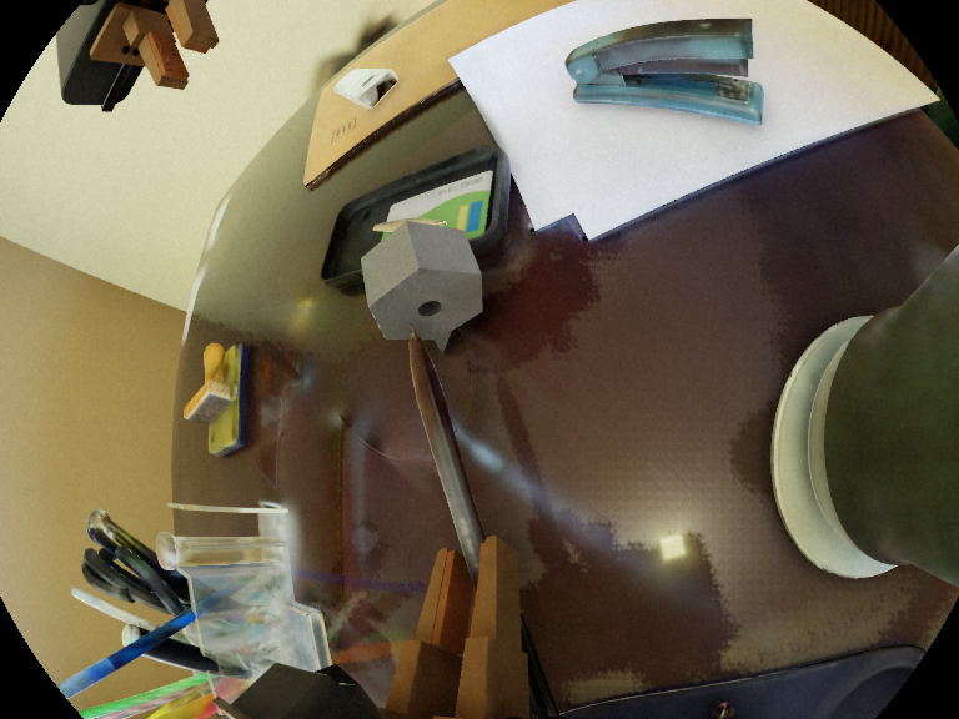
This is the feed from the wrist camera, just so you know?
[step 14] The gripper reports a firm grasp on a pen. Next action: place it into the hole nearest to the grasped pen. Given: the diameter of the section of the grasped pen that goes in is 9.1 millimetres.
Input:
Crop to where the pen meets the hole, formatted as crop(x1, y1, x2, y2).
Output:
crop(340, 270, 470, 400)
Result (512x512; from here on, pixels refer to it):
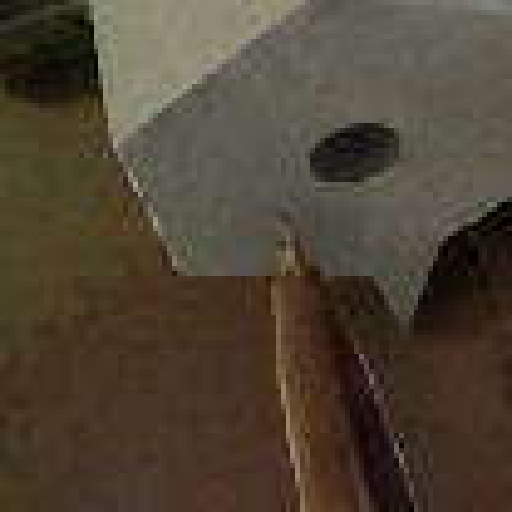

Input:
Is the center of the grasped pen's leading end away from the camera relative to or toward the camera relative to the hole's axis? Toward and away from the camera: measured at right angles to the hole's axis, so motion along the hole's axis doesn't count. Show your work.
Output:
Leading end at (281, 214), hole at (356, 154)
Gap along the axis ≈ 2.3 mm
Pushed straight in, it lands at (277, 197)
Its miss has a component of 20.5 px away from the camera
Scale that way ≈ 5.41 px/mm
Offset = 20.5 / 5.41 = 3.8 mm
=> away

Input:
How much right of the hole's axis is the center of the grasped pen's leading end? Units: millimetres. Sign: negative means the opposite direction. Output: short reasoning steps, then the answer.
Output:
Leading end at (281, 214), hole at (356, 154)
Gap along the axis ≈ 2.3 mm
Pushed straight in, it lands at (277, 197)
Its miss has a component of 87.3 px left
Scale that way ≈ 9.41 px/mm
Offset = 87.3 / 9.41 = 9.3 mm
=> -9.3

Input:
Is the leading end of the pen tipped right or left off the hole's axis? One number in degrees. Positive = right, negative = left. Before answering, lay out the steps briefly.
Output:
Leading end at (281, 214)
20 mm back along its center line: (324, 377)
If it were straight, that would be at (322, 375)
The difference has a component of 0.8 px right
At about 9.99 px/mm, that's 0.8 / 9.99 = 0.1 mm
Its rear end leans asin(0.1 / 20) = 0° that way
=> 0

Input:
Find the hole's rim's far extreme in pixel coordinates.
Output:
(362, 181)

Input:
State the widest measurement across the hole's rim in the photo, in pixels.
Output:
98

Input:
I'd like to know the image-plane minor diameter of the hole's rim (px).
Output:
56

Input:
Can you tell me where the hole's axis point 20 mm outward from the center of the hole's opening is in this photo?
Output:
(402, 313)

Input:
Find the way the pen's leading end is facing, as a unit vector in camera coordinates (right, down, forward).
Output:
[-0.30, -0.86, 0.41]

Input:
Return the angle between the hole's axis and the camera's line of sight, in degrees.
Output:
54
